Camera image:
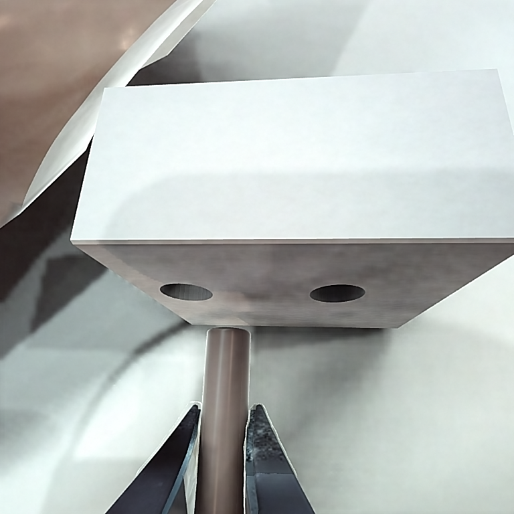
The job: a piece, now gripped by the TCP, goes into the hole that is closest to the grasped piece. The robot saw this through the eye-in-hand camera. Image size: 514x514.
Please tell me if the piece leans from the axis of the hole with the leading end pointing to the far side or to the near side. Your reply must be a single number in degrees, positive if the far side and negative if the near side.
0.1
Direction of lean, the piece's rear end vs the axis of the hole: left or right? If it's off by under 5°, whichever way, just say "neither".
neither
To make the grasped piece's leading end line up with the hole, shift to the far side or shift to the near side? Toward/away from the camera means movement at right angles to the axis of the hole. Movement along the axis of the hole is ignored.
near side
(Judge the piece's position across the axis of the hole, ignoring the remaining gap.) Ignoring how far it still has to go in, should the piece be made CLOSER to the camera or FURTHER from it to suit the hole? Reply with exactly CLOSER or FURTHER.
CLOSER
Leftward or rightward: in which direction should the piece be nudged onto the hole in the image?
Leftward
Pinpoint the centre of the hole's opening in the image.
[186, 292]
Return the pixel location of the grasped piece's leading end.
[229, 331]
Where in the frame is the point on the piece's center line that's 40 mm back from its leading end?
[220, 499]
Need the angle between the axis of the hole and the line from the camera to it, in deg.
76.1°
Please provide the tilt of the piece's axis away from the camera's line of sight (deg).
81.4°
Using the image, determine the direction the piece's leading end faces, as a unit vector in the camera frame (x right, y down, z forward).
[0.02, -0.94, 0.34]
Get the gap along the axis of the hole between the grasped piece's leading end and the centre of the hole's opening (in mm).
9.0 mm
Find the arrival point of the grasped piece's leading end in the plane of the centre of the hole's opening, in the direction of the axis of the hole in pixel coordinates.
[231, 299]
